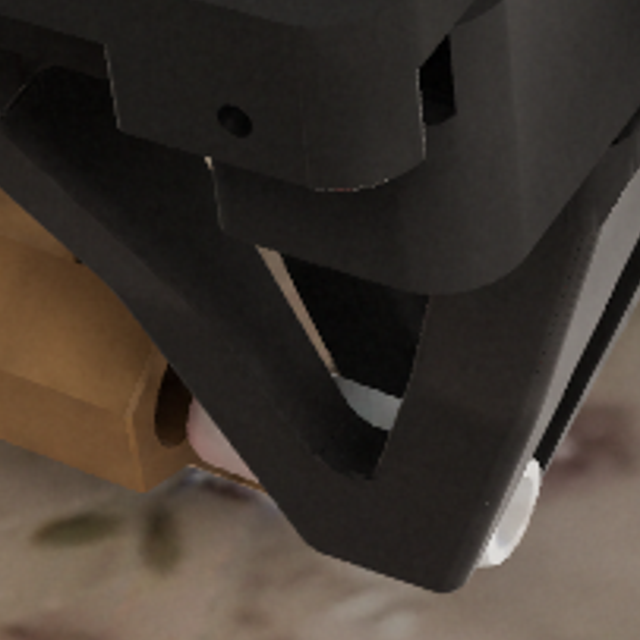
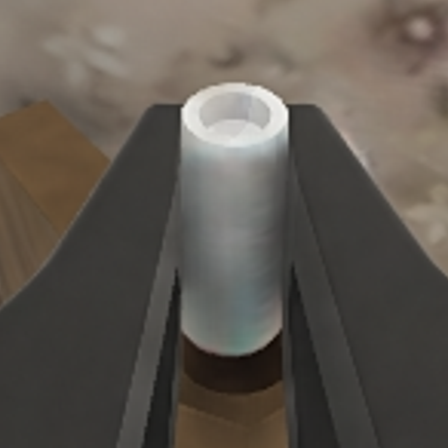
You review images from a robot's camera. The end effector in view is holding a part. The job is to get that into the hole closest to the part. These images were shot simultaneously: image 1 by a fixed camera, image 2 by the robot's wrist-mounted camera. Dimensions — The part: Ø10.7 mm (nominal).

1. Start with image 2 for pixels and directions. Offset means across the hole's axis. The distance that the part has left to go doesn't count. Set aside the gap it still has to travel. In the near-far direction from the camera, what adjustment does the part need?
Move it nearer the camera.
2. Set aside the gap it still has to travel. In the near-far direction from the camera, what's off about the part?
It's too far from the camera.
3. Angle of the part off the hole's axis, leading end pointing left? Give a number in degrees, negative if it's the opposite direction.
0
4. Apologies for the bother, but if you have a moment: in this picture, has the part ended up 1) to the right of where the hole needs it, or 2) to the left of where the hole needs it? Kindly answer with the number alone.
2
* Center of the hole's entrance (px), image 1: [192, 379]
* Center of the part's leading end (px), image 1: [214, 397]
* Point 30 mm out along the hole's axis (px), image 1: [511, 498]
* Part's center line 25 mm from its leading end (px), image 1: [478, 499]
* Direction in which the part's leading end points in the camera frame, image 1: [-0.83, -0.36, 0.44]
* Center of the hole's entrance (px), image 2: [236, 348]
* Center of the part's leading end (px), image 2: [230, 323]
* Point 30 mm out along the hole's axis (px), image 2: [240, 128]
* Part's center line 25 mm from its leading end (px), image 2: [234, 141]
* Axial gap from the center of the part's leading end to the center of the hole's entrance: 2 mm
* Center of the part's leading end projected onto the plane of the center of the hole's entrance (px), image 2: [230, 334]
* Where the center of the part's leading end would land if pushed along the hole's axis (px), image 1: [196, 390]
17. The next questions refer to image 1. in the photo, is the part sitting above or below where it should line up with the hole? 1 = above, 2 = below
2
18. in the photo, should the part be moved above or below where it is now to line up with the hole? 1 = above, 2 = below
1
